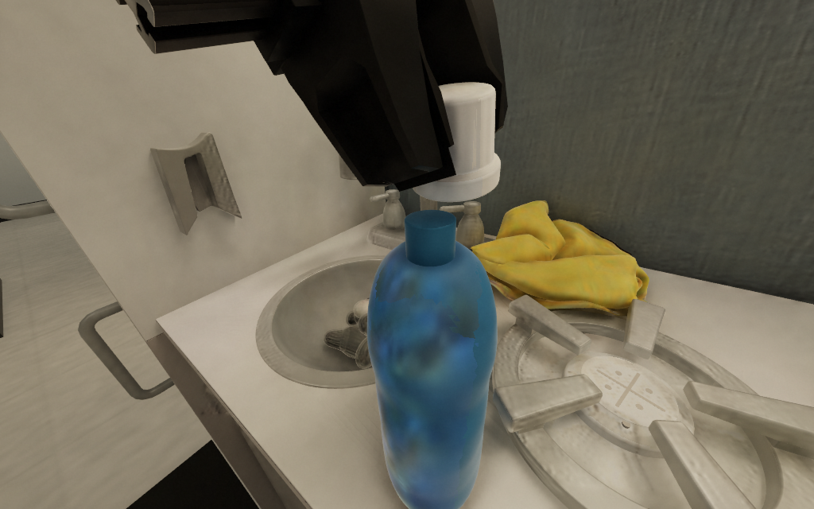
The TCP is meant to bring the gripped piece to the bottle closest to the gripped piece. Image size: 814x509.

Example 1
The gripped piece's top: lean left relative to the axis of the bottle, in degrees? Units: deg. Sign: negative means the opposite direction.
+3
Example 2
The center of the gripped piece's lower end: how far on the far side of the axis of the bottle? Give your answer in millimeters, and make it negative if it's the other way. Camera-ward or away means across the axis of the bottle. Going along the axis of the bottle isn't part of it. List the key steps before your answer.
Lower end at (454, 180), bottle at (430, 217)
Gap along the axis ≈ 9.2 mm
Pushed straight on, it lands at (452, 210)
Its miss has a component of 7.2 px away from the camera
Scale that way ≈ 1.14 px/mm
Offset = 7.2 / 1.14 = 6.3 mm
Answer: +6.3
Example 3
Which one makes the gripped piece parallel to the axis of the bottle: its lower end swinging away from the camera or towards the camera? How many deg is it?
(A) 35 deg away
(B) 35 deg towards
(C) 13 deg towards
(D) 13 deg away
C
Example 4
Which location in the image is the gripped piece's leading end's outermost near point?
(455, 203)
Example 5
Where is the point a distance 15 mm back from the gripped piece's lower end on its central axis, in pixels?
(453, 127)
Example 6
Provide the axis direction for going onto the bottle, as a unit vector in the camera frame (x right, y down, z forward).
[0.04, 0.88, 0.48]
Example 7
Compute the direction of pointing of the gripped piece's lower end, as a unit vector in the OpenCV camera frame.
[0.13, 0.75, 0.65]
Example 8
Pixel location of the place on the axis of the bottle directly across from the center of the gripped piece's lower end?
(429, 186)
